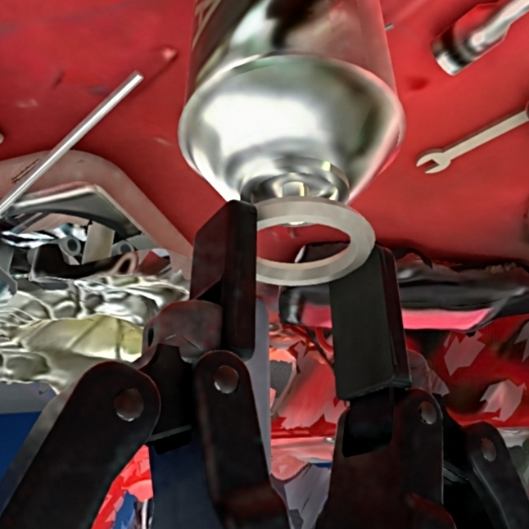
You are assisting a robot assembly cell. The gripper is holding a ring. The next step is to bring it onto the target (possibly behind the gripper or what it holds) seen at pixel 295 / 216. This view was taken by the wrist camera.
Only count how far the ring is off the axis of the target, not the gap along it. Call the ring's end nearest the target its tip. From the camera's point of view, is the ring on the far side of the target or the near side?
The far side
